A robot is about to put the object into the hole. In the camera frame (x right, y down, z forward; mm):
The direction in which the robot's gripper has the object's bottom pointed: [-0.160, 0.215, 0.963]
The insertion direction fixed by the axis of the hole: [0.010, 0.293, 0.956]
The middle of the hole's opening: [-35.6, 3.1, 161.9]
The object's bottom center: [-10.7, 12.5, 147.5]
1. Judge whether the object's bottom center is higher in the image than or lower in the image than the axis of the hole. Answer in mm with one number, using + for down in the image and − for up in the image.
13
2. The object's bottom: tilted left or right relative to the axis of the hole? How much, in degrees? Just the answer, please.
10° left
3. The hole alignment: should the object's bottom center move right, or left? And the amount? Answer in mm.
25 mm left
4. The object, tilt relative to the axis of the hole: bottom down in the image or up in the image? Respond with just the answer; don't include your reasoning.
up
